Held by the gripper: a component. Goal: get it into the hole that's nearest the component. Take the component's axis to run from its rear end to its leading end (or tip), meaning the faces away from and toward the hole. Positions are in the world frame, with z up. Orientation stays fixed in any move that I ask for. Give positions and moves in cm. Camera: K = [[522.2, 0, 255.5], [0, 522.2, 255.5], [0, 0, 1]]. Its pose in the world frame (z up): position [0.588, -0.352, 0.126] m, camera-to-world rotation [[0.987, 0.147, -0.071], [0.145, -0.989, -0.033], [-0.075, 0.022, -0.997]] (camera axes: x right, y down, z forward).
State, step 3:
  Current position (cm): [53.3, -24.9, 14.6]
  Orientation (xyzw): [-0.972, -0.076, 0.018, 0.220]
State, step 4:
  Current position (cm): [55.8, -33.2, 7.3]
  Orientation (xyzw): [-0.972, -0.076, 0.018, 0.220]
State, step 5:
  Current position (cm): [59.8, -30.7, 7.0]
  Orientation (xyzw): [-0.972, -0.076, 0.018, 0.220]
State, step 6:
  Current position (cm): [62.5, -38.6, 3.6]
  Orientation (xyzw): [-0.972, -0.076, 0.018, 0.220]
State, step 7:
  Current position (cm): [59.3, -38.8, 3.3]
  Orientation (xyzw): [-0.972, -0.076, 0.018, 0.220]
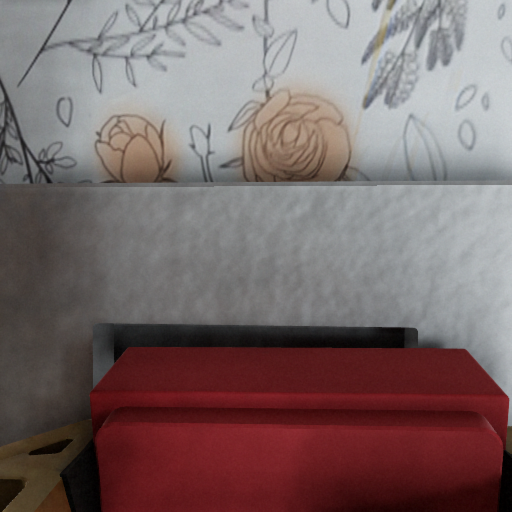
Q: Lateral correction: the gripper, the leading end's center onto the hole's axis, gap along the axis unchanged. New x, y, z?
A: [58.4, -38.7, 3.3]
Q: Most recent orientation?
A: [-0.972, -0.076, 0.018, 0.220]
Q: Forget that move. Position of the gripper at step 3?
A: [53.3, -24.9, 14.6]
